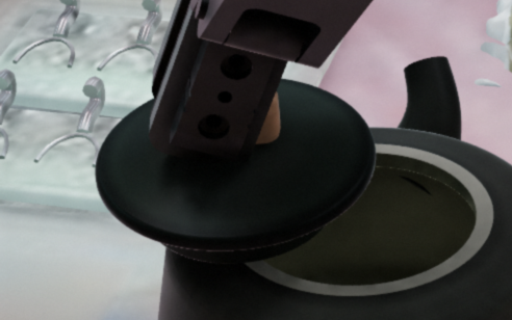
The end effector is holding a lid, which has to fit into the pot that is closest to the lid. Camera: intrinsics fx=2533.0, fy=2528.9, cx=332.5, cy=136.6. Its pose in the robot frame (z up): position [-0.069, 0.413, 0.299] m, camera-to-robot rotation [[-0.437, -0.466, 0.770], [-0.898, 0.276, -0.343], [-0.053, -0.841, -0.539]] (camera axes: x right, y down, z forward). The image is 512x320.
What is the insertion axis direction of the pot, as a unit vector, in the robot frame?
[0.00, 0.00, -1.00]

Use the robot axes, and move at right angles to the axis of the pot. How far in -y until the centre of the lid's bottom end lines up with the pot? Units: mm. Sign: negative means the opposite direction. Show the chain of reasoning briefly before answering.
Move right ≈ 25.6 mm, along [-0.39, -0.92, 0.00]
Move away from the camera ≈ -3.5 mm, along [0.92, -0.39, 0.00]
y: 25.6 × -0.92 + -3.5 × -0.39 = -22.2 mm
Answer: 22.2

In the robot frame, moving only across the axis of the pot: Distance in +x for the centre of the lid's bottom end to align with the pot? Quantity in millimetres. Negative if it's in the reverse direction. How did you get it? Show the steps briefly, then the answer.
Move right ≈ 25.6 mm, along [-0.39, -0.92, 0.00]
Move away from the camera ≈ -3.5 mm, along [0.92, -0.39, 0.00]
x: 25.6 × -0.39 + -3.5 × 0.92 = -13.2 mm
Answer: -13.2

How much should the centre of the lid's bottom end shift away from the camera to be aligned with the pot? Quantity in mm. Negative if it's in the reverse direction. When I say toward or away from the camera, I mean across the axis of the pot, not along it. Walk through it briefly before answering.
Bottom at (240,203), pot at (359,216)
Gap along the axis ≈ 3.1 mm
Pushed straight in, it lands at (241,215)
Its miss has a component of 9.2 px away from the camera
Scale that way ≈ 2.6 px/mm
Offset = 9.2 / 2.6 = 3.5 mm
Answer: -3.5

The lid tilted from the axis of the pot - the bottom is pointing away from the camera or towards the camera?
away

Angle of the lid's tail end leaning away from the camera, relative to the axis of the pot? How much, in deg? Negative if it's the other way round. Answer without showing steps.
-3

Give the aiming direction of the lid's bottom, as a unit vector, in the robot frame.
[0.05, -0.03, -1.00]

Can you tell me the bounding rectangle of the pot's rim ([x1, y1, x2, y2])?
[241, 152, 475, 284]

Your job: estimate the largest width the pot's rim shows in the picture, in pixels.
234

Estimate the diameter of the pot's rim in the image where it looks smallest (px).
132

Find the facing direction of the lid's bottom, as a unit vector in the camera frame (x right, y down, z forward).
[0.06, 0.81, 0.58]

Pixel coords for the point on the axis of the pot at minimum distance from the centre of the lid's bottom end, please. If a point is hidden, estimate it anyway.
(358,204)

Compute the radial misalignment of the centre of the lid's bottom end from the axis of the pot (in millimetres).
25.8

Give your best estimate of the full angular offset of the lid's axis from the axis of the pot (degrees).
3
